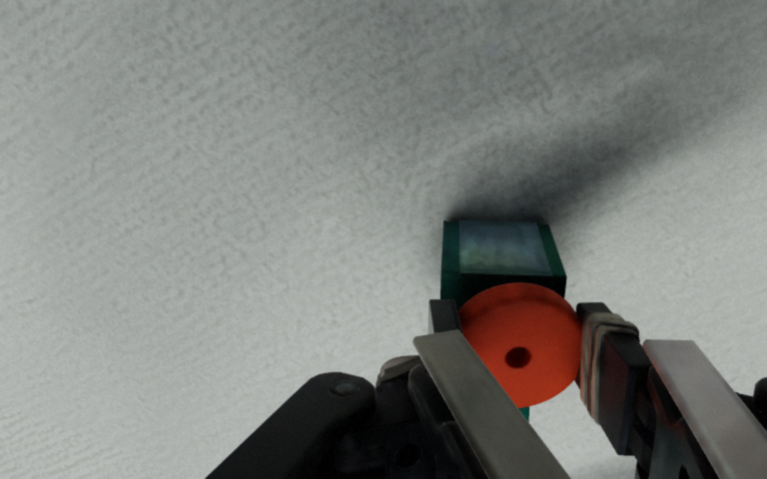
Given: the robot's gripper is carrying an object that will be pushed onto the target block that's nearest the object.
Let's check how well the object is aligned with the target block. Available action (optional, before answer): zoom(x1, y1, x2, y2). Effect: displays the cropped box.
zoom(340, 180, 630, 470)
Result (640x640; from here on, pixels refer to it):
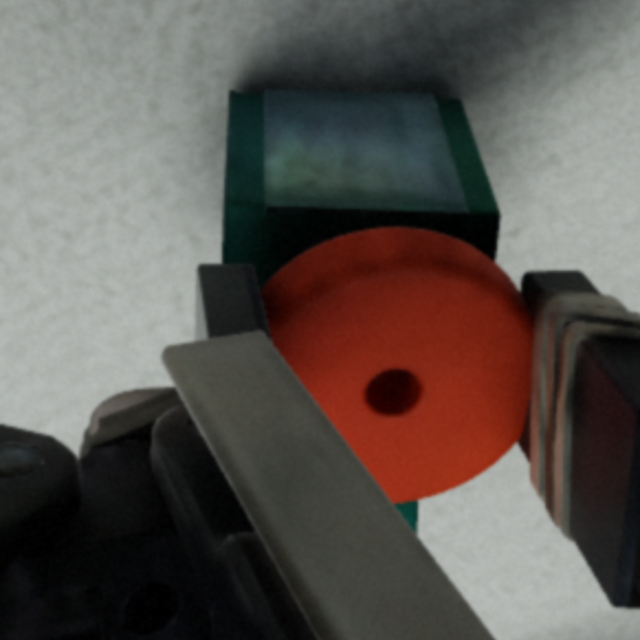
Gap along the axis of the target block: 1.01 cm

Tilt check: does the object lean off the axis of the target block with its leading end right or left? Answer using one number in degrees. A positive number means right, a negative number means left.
-6

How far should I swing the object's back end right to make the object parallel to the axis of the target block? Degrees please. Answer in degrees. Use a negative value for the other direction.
-6

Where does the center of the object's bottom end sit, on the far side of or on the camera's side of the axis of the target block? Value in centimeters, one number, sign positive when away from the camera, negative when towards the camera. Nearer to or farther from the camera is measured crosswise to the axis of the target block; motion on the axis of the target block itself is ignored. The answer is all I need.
0.14

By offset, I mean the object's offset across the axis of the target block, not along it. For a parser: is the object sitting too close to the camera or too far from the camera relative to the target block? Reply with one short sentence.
It is too far from the camera.
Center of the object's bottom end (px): [379, 346]
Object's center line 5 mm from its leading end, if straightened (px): [382, 369]
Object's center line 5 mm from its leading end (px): [387, 371]

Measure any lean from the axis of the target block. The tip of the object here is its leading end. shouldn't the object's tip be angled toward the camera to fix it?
no

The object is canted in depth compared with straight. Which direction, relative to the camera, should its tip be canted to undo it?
Away from the camera
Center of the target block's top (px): [356, 297]

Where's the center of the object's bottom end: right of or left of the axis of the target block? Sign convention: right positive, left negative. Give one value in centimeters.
0.20

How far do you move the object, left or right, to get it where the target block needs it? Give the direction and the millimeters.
2.0 mm left
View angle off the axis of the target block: 31 degrees
